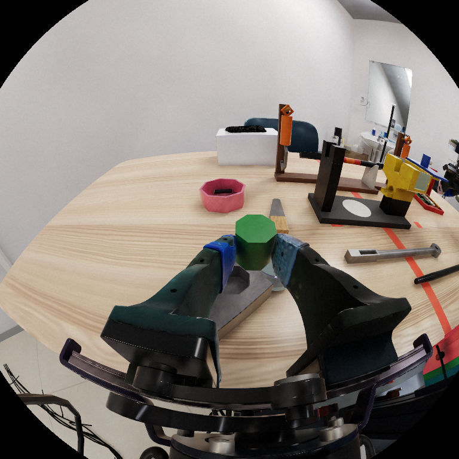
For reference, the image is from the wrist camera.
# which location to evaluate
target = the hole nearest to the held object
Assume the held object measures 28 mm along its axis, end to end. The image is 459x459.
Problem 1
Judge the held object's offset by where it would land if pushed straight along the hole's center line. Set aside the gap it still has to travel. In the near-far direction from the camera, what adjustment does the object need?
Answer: Move it farther from the camera.
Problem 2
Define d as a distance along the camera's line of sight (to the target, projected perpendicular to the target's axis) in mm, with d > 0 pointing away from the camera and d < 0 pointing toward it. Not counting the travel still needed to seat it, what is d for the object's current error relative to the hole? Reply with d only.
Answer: -1.8
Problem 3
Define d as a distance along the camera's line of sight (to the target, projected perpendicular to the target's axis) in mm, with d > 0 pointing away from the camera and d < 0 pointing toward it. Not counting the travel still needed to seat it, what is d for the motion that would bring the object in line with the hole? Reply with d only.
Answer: 1.8
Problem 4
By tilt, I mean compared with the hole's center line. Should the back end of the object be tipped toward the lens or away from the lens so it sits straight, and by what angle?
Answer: Away from the lens, 6°
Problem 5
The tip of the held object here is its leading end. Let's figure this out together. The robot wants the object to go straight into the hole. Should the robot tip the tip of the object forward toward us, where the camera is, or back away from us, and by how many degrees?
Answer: Forward toward us, 6 degrees.
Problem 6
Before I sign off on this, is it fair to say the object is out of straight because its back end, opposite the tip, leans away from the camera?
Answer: No
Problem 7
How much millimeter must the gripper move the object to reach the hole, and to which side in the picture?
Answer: 15.1 mm to the left
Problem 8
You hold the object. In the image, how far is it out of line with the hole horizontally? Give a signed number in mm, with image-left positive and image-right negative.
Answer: -15.1 mm
